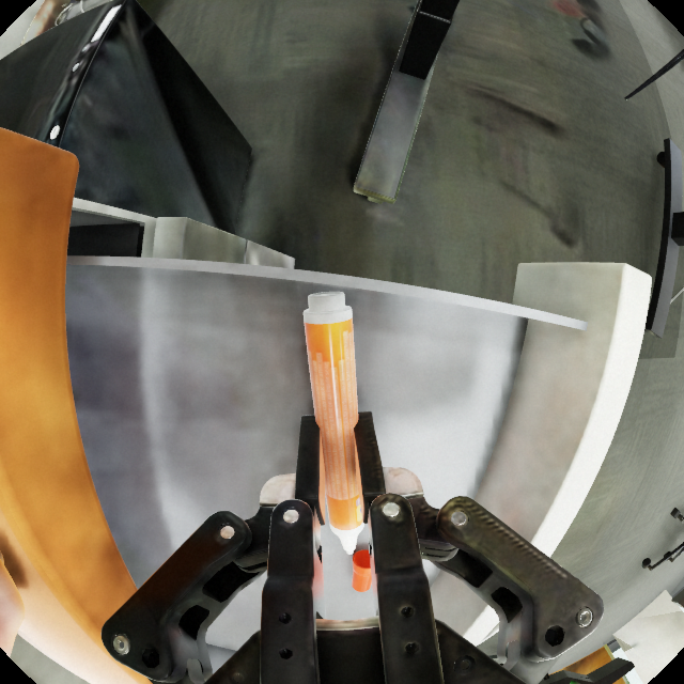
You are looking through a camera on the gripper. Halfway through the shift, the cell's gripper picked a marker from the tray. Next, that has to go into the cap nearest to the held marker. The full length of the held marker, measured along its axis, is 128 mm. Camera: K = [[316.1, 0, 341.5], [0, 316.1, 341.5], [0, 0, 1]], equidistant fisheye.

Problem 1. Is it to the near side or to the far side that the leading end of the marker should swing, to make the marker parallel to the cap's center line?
Near side
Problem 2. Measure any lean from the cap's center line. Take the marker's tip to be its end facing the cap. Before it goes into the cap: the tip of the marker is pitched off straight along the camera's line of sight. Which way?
Away from the lens
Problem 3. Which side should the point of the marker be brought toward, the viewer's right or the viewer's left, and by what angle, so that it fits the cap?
The viewer's left, 7°
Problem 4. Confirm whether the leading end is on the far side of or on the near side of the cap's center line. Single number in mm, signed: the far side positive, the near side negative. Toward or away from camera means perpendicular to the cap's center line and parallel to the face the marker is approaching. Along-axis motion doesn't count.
-5.2
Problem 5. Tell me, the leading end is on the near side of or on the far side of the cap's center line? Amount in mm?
Near side, 5.2 mm
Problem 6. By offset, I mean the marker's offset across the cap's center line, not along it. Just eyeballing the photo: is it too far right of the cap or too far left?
It's too far left.
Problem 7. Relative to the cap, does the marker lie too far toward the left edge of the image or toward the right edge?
It lies too far toward the left edge.
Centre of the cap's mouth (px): x=366, y=559
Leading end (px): x=350, y=552
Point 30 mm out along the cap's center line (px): x=372, y=522
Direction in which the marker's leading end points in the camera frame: [0.07, 0.96, 0.27]
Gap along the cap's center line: 10.2 mm
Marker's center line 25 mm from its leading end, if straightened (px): x=354, y=519
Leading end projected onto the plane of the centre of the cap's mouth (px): x=348, y=564
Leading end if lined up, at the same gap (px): x=367, y=547
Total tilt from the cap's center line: 8°
